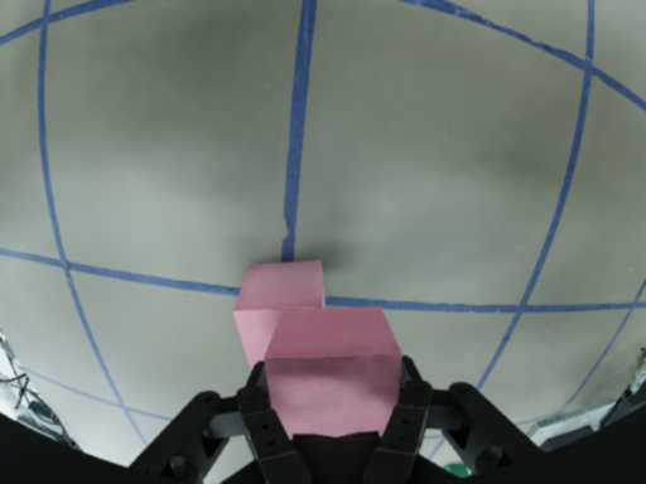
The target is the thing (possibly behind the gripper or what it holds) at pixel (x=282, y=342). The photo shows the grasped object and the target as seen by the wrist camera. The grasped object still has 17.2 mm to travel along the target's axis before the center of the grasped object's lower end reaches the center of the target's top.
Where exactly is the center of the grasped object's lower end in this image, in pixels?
(332, 350)
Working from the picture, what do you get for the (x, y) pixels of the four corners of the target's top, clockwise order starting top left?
(231, 310), (322, 306), (328, 369), (251, 371)
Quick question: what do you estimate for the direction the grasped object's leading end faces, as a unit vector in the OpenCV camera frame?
[0.01, -0.15, 0.99]
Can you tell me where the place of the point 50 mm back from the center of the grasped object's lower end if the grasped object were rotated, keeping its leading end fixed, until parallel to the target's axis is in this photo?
(335, 417)
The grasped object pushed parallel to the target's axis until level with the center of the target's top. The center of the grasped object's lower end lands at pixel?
(331, 332)
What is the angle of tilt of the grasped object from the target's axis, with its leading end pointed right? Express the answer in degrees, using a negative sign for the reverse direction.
2
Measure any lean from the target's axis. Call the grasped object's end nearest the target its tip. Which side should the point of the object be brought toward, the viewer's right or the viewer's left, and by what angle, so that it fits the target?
The viewer's left, 2°
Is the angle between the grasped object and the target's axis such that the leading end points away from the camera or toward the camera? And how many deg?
away, 16 degrees
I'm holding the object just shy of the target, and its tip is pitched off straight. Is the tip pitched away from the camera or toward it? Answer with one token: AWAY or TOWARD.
AWAY
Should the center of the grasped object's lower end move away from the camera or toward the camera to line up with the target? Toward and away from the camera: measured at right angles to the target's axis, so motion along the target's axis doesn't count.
away
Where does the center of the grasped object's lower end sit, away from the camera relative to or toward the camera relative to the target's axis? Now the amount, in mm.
toward, 12.1 mm
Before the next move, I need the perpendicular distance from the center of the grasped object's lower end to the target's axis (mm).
34.7 mm
